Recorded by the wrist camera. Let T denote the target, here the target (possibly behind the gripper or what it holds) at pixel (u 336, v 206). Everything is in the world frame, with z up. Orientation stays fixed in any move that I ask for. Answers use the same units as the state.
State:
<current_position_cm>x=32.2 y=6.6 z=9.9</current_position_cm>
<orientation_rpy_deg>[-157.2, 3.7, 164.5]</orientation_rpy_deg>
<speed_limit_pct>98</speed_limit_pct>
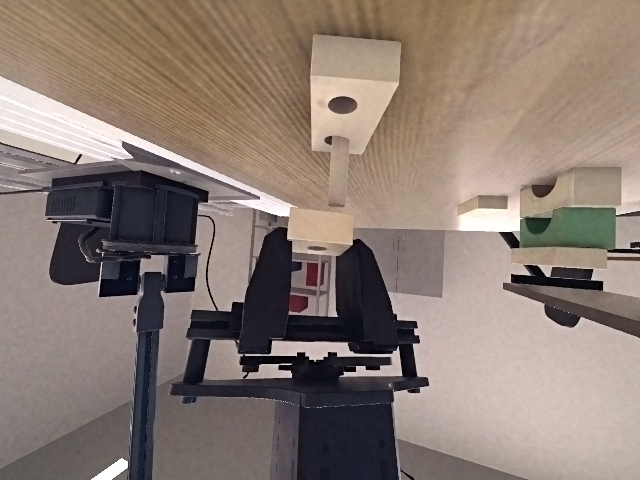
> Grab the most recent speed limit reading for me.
98%
